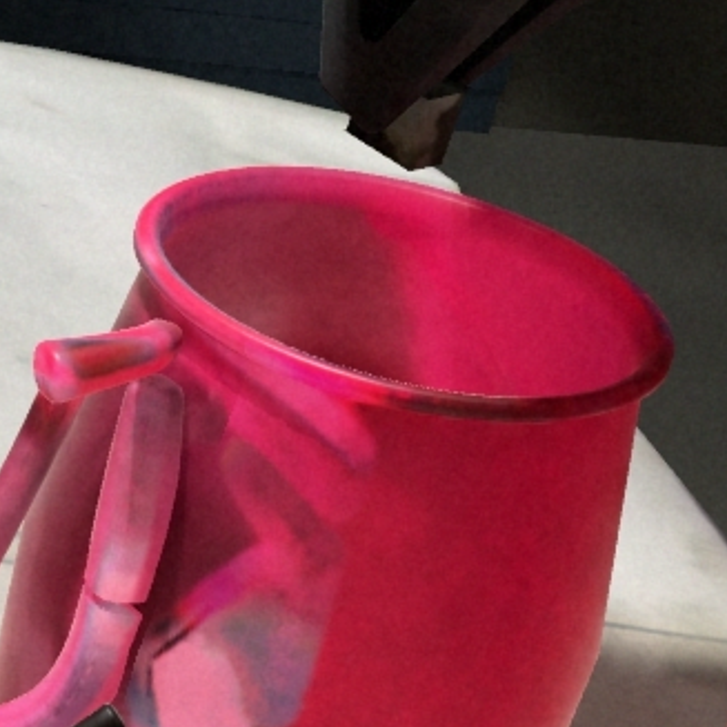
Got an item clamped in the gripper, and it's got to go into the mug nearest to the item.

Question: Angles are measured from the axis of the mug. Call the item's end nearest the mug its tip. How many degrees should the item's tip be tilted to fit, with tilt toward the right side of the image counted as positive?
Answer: 3°
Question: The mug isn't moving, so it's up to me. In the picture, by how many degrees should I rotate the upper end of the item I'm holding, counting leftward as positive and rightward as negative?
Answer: 3°
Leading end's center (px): (395, 146)
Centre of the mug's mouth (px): (405, 279)
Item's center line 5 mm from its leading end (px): (404, 119)
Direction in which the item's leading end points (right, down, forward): [-0.26, 0.88, 0.40]
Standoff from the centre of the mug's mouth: 22.4 mm
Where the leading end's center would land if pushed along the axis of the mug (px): (364, 268)
